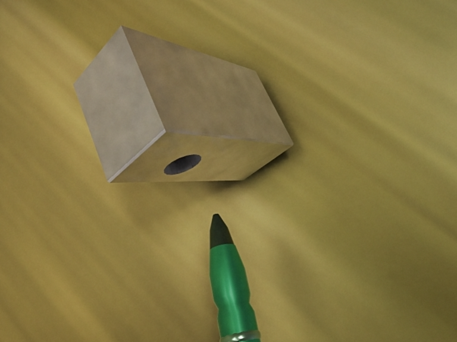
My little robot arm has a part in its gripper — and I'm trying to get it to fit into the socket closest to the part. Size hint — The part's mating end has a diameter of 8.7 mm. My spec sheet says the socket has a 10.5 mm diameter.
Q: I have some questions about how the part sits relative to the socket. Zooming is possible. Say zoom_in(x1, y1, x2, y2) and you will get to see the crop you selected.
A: zoom_in(70, 72, 340, 342)
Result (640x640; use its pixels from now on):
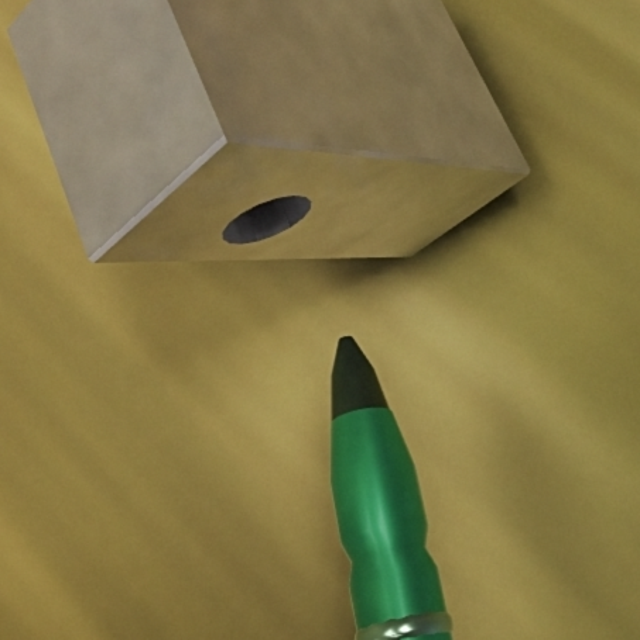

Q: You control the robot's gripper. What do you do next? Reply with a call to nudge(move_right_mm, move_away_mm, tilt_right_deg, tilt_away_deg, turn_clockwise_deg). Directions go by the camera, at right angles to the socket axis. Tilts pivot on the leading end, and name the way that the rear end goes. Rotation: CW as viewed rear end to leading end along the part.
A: nudge(-2.7, -1.9, 11, 8, 0)

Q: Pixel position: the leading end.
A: (345, 338)

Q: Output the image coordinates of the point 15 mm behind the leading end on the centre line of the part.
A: (372, 475)

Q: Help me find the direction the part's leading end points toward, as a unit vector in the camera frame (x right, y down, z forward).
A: [-0.20, -0.87, 0.45]

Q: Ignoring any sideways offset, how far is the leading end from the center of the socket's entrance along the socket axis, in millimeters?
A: 15.3 mm

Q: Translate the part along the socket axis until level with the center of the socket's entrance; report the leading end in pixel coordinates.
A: (292, 216)
